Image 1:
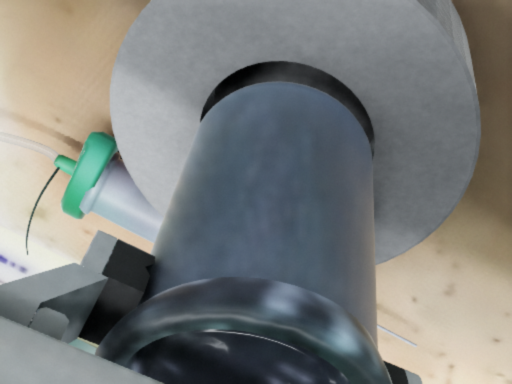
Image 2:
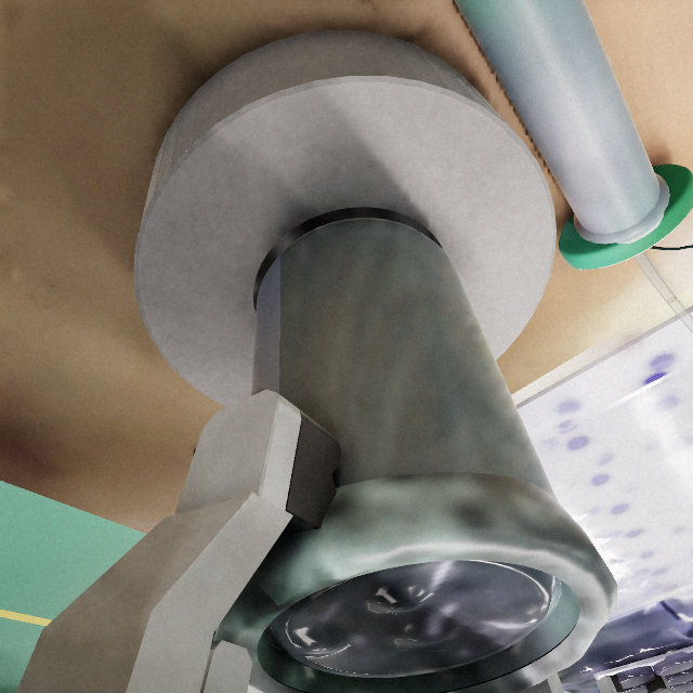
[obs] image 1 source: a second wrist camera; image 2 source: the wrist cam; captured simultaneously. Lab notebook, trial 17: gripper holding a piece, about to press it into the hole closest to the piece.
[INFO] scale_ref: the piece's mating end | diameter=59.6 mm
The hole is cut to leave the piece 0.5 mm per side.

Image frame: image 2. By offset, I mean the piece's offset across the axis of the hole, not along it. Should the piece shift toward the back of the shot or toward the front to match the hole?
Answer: Toward the back

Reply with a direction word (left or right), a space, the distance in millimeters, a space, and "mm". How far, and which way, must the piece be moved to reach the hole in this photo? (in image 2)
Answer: left 0.9 mm

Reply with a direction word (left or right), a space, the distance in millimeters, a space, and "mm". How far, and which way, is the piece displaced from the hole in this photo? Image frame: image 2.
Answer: right 0.9 mm

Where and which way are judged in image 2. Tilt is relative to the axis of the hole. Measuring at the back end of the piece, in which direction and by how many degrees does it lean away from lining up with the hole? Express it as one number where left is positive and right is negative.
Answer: +3°

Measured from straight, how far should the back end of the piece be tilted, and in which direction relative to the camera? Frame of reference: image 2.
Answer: 3°, away from the camera

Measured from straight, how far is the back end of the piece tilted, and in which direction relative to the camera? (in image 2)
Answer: 3°, toward the camera
